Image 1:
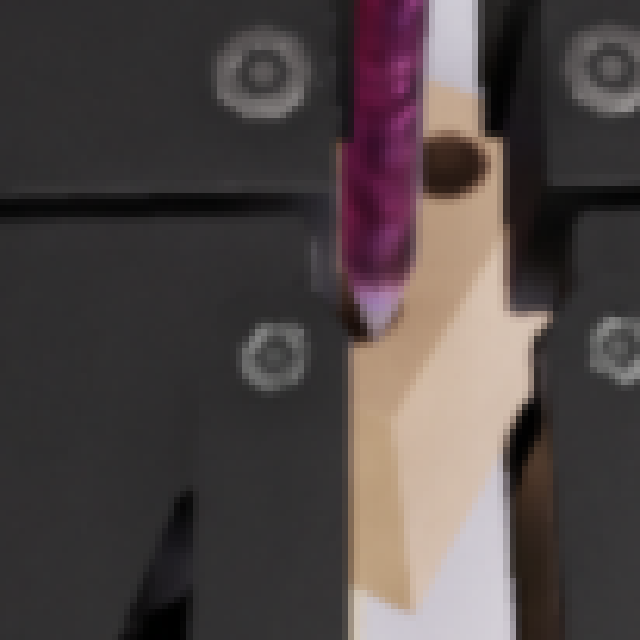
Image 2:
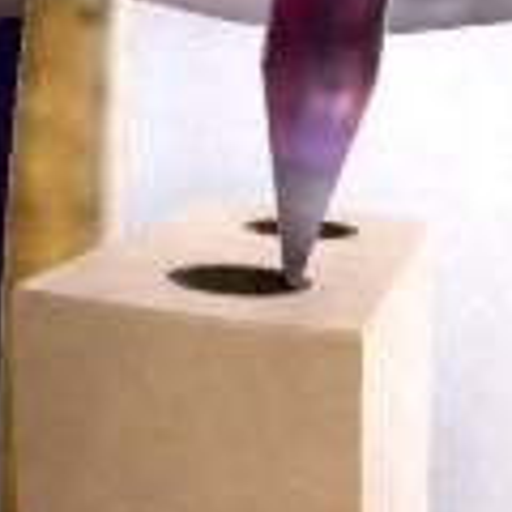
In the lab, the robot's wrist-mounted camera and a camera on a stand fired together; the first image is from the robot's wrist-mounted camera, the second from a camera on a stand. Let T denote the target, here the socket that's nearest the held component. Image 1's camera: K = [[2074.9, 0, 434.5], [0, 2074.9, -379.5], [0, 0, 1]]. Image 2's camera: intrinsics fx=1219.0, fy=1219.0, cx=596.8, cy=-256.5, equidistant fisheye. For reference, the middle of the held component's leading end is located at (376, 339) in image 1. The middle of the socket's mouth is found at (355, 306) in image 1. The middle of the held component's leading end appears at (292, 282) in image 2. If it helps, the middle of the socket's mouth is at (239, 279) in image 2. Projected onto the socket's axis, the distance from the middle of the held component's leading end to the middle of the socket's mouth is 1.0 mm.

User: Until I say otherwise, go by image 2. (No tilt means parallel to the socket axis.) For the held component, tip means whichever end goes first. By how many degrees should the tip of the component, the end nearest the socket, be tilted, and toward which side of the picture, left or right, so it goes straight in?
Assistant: 6° to the right
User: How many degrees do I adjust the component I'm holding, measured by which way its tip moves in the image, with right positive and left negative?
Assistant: 6°
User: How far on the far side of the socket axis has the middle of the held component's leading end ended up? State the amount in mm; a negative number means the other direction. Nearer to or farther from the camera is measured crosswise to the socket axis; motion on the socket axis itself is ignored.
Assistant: -4.3
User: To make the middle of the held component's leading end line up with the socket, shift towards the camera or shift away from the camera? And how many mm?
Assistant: away, 4.3 mm
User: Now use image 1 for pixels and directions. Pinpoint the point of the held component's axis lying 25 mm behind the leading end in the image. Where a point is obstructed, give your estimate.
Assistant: (380, 194)
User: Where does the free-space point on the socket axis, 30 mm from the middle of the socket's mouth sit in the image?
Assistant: (333, 122)
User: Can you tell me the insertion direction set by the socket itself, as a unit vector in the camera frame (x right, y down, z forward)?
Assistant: [0.05, 0.82, 0.56]
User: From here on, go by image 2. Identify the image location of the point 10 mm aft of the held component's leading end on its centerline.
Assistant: (309, 142)
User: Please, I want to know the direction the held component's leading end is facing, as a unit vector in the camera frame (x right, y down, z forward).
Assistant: [-0.13, 0.97, -0.22]
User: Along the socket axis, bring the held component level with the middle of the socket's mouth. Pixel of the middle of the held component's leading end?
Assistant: (291, 296)
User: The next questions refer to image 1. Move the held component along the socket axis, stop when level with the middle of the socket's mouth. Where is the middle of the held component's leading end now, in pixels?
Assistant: (377, 344)
